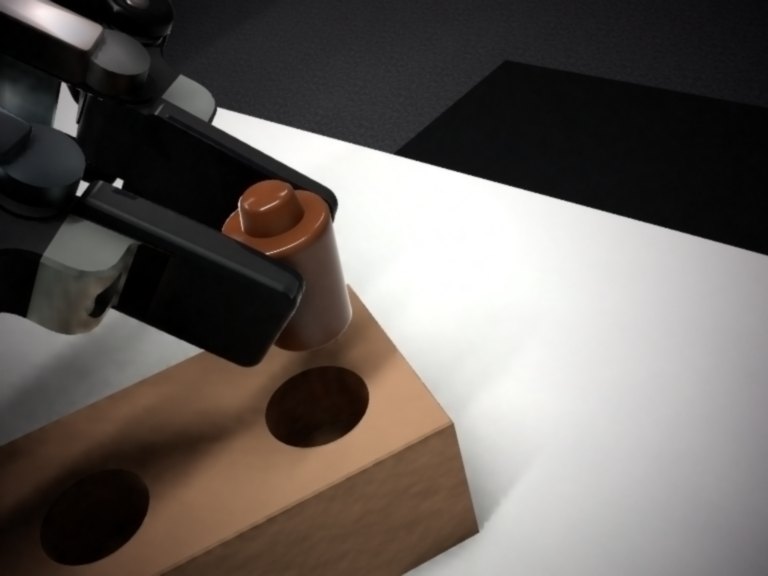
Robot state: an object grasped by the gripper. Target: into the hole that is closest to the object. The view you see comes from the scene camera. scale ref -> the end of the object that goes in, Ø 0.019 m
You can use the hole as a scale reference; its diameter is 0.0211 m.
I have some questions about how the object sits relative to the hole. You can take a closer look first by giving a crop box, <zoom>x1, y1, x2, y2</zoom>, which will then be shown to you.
<zoom>90, 100, 520, 530</zoom>
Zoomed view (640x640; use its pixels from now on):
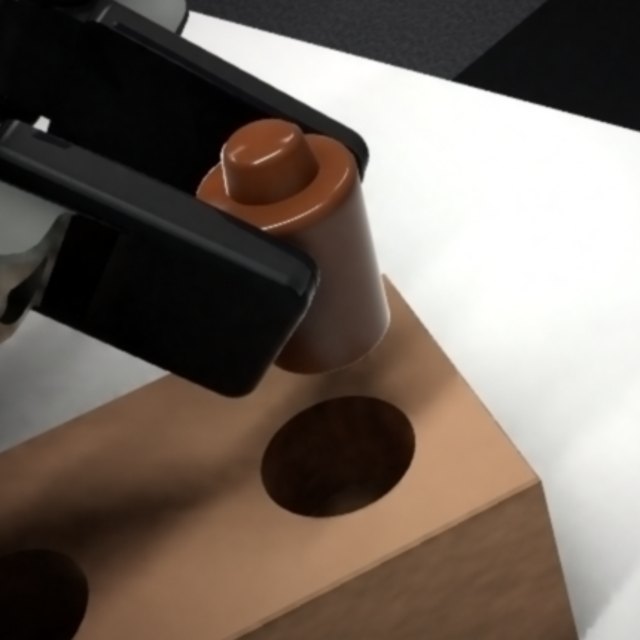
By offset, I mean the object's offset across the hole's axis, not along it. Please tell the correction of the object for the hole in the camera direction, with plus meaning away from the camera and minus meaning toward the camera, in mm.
-6 mm
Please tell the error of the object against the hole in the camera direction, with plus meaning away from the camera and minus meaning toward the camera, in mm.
+6 mm
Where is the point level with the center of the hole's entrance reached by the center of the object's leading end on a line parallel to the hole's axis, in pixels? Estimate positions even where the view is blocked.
[356, 413]
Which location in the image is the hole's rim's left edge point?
[262, 482]
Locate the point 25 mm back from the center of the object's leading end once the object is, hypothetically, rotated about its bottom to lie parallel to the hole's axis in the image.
[271, 175]
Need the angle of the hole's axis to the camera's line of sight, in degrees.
45°
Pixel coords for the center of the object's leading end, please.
[326, 330]
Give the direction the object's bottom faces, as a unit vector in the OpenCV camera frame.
[0.20, 0.76, 0.62]
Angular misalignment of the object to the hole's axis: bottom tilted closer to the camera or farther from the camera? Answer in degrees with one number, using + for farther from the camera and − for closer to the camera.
-1
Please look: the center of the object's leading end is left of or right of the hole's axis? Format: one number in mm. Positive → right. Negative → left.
+4
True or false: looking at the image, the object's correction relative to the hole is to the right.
False
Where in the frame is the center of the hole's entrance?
[337, 454]
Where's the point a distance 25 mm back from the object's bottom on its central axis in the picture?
[271, 172]
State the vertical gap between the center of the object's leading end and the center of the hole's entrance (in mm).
16 mm
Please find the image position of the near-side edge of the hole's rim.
[357, 510]
